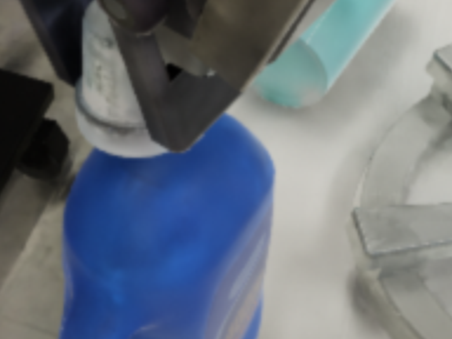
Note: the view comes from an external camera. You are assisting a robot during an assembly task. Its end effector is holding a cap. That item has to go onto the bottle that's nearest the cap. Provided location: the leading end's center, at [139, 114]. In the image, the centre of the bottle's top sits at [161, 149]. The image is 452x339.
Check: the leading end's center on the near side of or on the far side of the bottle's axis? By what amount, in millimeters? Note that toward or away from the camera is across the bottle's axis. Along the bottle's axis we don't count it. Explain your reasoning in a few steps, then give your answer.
Leading end at [139, 114], bottle at [161, 149]
Gap along the axis ≈ 7.0 mm
Pushed straight on, it lands at [139, 136]
Its miss has a component of 13.8 px to the far side
Scale that way ≈ 3.83 px/mm
Offset = 13.8 / 3.83 = 3.6 mm
Final answer: 3.6 mm to the far side

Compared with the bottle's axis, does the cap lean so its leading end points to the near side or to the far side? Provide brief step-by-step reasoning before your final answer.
If it were straight, the cap would be seen about 40° from end-on
It's seen about 48° from end-on
Its rear end leans 48 - 40 = 8° to the far side, so its leading end points to the near side
Final answer: near side

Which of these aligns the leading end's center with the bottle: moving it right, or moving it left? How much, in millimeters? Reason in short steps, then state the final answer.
Leading end at [139, 114], bottle at [161, 149]
Gap along the axis ≈ 7.0 mm
Pushed straight on, it lands at [139, 136]
Its miss has a component of 22.2 px left
Scale that way ≈ 4.86 px/mm
Offset = 22.2 / 4.86 = 4.6 mm
Final answer: 4.6 mm right
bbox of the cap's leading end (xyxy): [76, 74, 203, 158]
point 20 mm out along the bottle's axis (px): [163, 84]
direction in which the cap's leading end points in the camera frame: [0.12, 0.63, 0.77]
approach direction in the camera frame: [0.11, 0.51, 0.85]
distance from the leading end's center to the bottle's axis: 5.8 mm
